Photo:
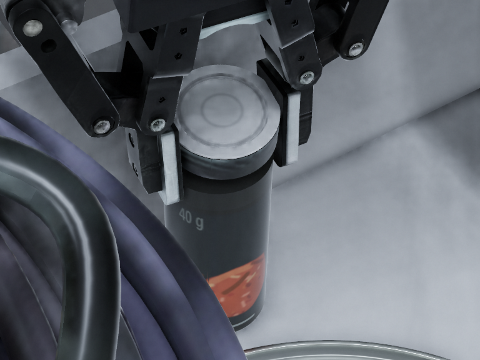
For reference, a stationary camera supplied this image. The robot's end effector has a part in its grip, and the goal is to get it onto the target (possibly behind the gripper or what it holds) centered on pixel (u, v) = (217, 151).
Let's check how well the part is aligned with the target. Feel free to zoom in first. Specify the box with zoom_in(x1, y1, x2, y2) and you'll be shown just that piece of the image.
zoom_in(120, 40, 310, 230)
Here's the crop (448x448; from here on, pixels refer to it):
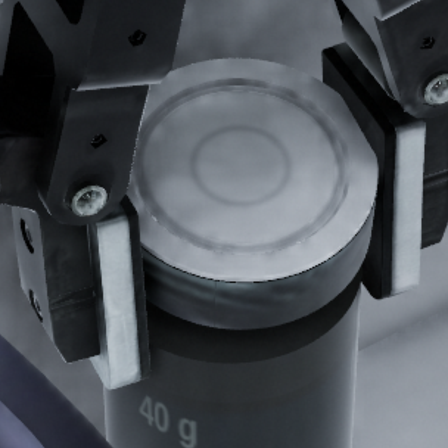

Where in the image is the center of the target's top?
(229, 262)

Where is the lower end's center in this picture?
(237, 217)

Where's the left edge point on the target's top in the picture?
(95, 262)

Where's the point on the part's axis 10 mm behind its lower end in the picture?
(239, 176)

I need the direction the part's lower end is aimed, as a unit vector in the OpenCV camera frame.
[-0.05, 0.55, 0.83]

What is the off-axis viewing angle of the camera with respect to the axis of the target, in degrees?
43°

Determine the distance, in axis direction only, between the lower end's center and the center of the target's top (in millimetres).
9 mm

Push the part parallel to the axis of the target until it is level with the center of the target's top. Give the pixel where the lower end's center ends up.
(236, 256)

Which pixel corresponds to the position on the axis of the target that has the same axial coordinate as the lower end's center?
(229, 223)

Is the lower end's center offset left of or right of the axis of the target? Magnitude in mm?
Right, 1 mm

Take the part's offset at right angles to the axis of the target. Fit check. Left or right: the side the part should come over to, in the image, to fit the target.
Left

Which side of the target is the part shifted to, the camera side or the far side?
The far side, 1 mm.

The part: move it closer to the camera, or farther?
Closer

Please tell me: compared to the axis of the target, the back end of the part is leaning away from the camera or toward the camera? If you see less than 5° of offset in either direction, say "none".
Toward

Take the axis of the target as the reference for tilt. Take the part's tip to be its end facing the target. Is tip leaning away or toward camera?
away

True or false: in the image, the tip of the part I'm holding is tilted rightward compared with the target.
False

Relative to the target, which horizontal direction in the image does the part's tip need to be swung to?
Right
